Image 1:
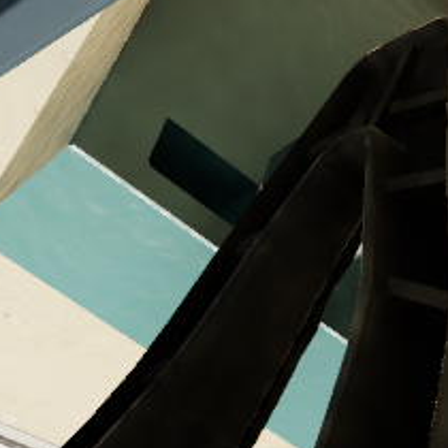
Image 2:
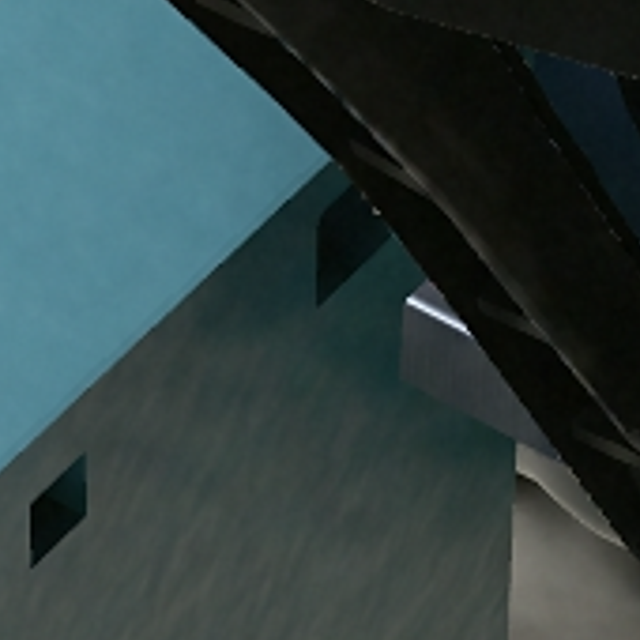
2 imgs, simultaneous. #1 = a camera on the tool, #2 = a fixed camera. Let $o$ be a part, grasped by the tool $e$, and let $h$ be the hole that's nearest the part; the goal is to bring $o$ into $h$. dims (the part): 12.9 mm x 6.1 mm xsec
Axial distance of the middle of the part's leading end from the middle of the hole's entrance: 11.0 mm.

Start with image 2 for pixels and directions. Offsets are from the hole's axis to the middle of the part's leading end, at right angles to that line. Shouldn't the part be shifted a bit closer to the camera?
No
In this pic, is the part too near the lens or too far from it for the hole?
Too near
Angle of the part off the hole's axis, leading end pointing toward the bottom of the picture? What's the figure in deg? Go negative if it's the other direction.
-1
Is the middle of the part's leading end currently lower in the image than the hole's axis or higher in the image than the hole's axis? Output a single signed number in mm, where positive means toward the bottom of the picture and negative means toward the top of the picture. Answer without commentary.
2.3
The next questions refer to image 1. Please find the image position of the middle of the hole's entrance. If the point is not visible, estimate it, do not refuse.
[205, 175]
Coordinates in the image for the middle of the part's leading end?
[308, 211]
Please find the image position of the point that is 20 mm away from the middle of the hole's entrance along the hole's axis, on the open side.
[318, 95]
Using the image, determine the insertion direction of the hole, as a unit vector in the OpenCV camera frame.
[-0.65, 0.52, 0.55]
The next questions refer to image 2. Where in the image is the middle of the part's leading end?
[466, 279]
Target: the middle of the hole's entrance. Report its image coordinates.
[386, 196]
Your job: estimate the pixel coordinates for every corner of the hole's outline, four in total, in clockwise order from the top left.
[317, 216], [457, 84], [454, 177], [316, 309]
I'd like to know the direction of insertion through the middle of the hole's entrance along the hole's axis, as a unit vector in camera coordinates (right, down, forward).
[-0.78, -0.41, 0.48]
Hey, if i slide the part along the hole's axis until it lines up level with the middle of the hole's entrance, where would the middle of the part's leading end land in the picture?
[310, 203]
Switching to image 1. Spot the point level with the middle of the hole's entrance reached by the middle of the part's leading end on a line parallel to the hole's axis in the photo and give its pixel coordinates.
[244, 249]
